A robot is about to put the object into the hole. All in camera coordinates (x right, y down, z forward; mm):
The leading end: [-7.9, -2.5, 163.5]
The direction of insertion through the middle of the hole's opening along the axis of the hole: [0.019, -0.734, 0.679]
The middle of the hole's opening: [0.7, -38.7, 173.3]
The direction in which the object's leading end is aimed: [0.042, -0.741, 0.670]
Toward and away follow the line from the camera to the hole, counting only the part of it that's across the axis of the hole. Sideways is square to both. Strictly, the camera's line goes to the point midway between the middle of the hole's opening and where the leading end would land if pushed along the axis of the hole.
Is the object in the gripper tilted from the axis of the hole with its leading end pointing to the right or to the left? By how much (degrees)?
1° right
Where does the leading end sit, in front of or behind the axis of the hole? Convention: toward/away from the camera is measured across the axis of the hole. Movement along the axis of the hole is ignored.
Behind
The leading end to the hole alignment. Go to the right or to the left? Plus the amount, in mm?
7 mm right
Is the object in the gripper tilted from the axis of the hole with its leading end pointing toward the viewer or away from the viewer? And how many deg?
1° toward
